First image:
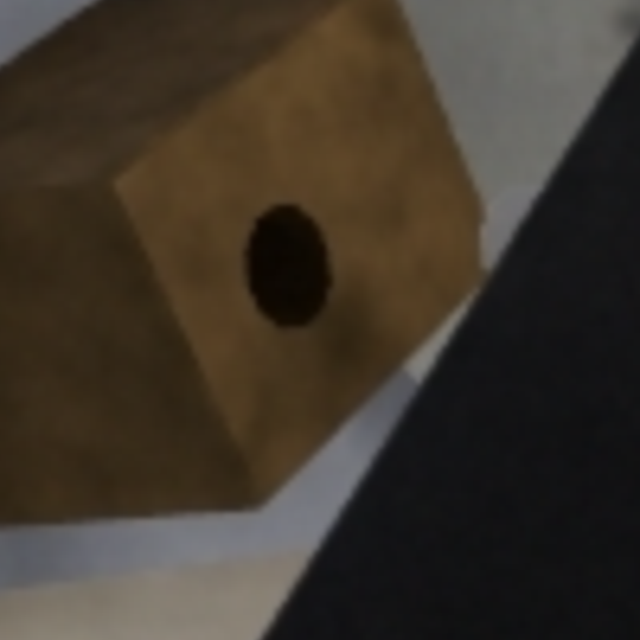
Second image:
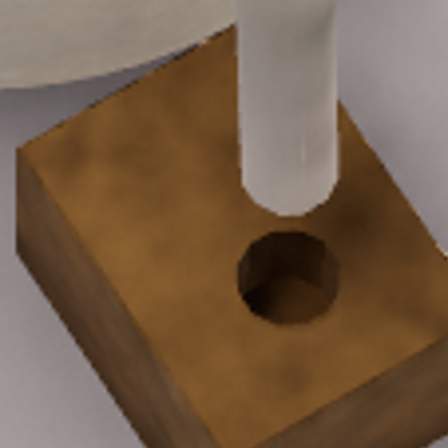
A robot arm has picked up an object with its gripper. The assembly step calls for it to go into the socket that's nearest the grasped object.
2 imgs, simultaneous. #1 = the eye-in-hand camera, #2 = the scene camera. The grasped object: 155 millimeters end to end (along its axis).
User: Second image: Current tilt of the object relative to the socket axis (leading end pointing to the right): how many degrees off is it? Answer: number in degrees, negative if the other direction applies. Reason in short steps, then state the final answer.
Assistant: Leading end at (289, 178)
20 mm back along its center line: (287, 66)
If it were straight, that would be at (296, 76)
The difference has a component of 10.0 px to the left
At about 12.73 px/mm, that's 10.0 / 12.73 = 0.8 mm
Its rear end leans asin(0.8 / 20) = 2° that way, so its leading end points to the right
Final answer: 2
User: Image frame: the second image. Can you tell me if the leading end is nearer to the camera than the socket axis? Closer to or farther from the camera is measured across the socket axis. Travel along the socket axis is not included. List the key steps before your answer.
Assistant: The second image: leading end at (289, 178), socket at (288, 277)
The first image: leading end at (504, 248), socket at (288, 266)
Let g be the gap along the axis, d the offset away from the second image's camera, and s the offset to the right in the second image
s ≈ -0.4 mm
In the second image it looks 8.0 mm out along the axis: 0.39 g + 0.92 d = 8.0
In the first image it looks 13.0 mm out along the axis: 0.8 g + 0.59 d - 0.09 s = 13.0
Solving: g = 14.2 mm, d = 2.7 mm
Final answer: No
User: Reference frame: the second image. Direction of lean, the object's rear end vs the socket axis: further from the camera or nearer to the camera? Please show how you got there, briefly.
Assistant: Leading end at (289, 178)
20 mm back along its center line: (287, 66)
If it were straight, that would be at (296, 76)
The difference has a component of 9.9 px further from the camera
At about 11.65 px/mm, that's 9.9 / 11.65 = 0.8 mm
Its rear end leans asin(0.8 / 20) = 2° that way, so its leading end points nearer to the camera
Final answer: Further
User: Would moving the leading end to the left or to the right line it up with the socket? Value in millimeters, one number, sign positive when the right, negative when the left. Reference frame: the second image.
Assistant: 0.4
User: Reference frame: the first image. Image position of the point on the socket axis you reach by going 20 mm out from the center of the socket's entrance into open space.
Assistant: (559, 243)
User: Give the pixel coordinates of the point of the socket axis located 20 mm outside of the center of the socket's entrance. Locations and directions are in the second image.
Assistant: (295, 180)
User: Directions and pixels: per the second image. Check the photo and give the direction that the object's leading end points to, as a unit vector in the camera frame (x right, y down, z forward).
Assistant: [0.11, 0.43, 0.90]
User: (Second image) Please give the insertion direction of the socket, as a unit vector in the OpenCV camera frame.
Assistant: [0.08, 0.39, 0.92]
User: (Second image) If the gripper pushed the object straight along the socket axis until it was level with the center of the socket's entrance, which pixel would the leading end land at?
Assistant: (285, 247)
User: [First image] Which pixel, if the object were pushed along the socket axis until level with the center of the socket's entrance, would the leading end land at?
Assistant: (315, 264)
